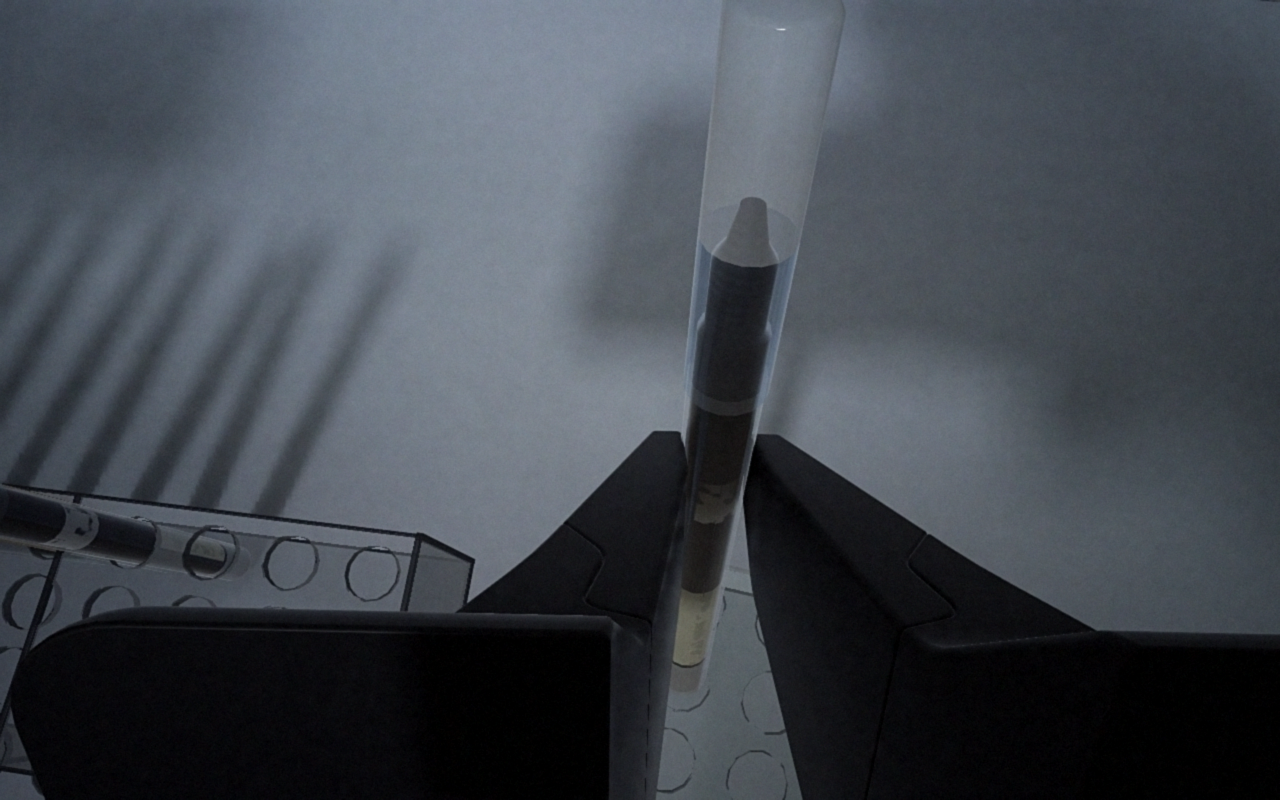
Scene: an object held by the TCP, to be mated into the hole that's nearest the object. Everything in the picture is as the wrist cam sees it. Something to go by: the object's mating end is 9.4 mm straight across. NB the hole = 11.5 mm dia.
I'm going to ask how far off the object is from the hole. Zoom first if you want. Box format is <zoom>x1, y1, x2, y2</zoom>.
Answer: <zoom>570, 550, 780, 760</zoom>
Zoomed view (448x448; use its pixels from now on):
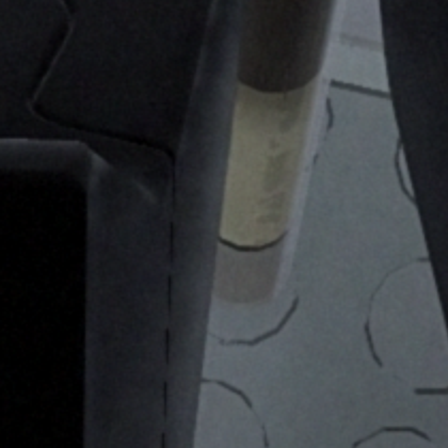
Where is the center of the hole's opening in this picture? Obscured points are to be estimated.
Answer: (236, 278)
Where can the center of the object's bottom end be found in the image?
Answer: (240, 260)
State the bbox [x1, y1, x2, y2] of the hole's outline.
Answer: [177, 215, 296, 342]
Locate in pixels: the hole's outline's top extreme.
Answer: (235, 214)
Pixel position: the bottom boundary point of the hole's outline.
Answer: (237, 343)
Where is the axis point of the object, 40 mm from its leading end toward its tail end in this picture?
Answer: (271, 49)
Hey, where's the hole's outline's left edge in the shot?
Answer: (175, 278)
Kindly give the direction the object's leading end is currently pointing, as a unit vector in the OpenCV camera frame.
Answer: [-0.02, 0.66, 0.75]
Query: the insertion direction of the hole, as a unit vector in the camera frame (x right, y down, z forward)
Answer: [0.07, 0.31, 0.95]
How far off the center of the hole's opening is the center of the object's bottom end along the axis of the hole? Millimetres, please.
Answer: Hard to tell from nearly end-on: about 0 to 18 mm. A look from the side would settle it.
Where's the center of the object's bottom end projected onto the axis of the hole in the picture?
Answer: (235, 279)
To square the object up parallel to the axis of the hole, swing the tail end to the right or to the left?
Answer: Left
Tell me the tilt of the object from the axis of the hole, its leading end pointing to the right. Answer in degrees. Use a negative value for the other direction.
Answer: -5
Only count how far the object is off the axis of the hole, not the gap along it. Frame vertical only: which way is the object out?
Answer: Toward the top
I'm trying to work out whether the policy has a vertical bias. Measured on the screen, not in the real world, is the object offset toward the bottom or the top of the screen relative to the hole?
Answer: Top
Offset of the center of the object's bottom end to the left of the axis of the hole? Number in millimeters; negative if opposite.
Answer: -0.5
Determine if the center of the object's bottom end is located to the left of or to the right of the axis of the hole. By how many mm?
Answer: Right, 0.5 mm
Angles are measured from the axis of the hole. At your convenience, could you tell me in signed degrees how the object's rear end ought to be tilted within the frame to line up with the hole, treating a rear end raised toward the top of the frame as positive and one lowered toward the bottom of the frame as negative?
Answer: -23°
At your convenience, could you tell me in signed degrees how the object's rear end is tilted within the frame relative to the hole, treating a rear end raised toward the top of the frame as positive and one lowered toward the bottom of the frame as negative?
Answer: +23°
